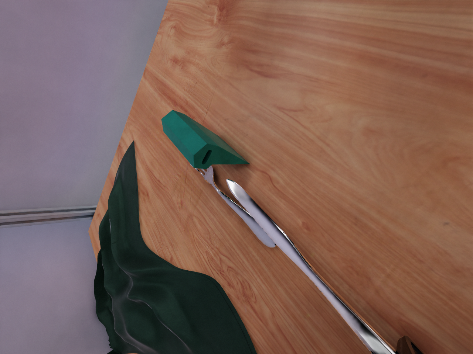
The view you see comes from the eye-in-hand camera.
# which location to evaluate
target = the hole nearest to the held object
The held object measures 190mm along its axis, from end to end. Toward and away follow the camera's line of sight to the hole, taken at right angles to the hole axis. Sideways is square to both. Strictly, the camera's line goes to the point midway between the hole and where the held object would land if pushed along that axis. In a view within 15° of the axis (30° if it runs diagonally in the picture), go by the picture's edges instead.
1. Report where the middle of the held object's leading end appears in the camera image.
[226, 179]

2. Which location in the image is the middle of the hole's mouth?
[206, 157]

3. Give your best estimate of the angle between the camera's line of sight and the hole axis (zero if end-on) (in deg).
49°

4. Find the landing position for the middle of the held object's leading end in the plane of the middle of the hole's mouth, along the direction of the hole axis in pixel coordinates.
[218, 170]

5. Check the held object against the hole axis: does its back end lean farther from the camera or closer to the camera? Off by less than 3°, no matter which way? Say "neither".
neither

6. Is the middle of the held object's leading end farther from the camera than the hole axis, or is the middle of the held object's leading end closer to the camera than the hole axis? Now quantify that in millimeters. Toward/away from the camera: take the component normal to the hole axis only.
Farther, 25 mm

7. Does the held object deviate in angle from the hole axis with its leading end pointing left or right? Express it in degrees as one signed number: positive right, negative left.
1

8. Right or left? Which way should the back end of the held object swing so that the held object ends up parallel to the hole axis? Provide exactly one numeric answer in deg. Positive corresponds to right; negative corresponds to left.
1
